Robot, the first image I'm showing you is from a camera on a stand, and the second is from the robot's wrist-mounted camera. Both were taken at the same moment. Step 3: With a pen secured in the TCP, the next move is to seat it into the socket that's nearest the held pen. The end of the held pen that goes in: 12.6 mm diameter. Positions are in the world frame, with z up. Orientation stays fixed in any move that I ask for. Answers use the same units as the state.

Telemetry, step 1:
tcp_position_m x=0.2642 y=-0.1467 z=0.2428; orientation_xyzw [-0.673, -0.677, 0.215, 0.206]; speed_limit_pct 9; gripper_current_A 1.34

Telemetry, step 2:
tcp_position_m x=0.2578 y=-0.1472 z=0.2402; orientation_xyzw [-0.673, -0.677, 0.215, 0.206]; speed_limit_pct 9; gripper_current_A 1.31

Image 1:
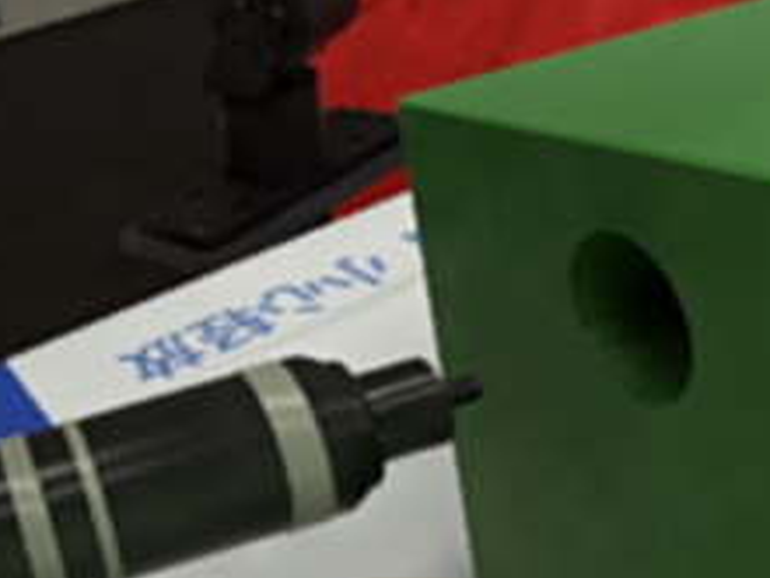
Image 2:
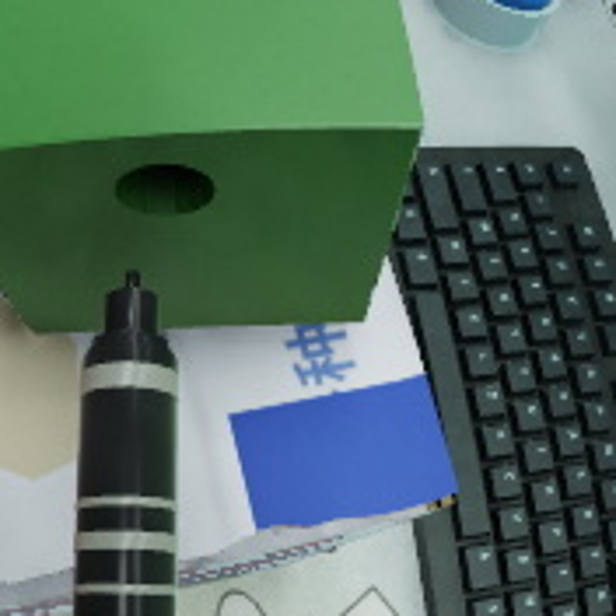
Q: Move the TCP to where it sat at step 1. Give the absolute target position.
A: x=0.2642 y=-0.1467 z=0.2428
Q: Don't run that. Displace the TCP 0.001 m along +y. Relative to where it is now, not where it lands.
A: x=0.0000 y=0.0010 z=0.0000
